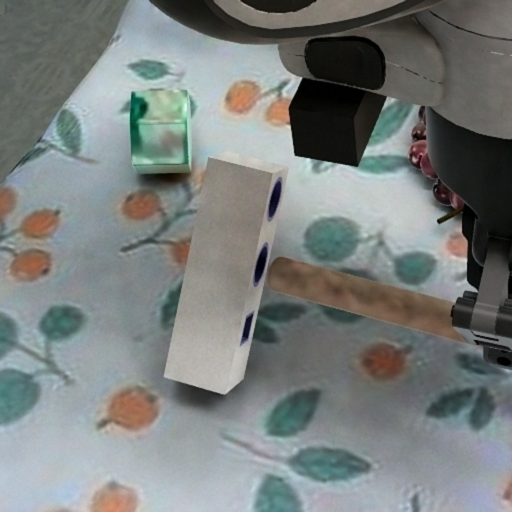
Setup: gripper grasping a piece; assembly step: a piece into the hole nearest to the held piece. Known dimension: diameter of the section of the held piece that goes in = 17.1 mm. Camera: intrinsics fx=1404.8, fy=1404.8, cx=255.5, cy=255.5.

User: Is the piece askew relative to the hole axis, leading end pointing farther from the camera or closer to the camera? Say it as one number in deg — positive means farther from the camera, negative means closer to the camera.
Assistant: 0
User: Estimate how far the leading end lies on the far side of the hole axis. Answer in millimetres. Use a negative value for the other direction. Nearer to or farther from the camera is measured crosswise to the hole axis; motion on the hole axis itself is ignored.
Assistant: 0
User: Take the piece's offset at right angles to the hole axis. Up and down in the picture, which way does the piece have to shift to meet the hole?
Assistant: Up
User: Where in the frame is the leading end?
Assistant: (269, 271)
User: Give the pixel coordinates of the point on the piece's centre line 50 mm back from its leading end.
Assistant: (369, 298)
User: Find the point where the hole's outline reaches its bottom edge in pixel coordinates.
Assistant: (256, 282)
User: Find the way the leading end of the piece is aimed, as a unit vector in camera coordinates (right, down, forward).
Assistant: [-0.94, -0.25, 0.22]
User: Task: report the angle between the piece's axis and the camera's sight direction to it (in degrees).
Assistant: 78°
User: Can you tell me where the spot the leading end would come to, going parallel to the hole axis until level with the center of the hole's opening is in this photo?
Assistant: (259, 269)
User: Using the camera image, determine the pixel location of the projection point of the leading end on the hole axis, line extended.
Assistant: (270, 267)
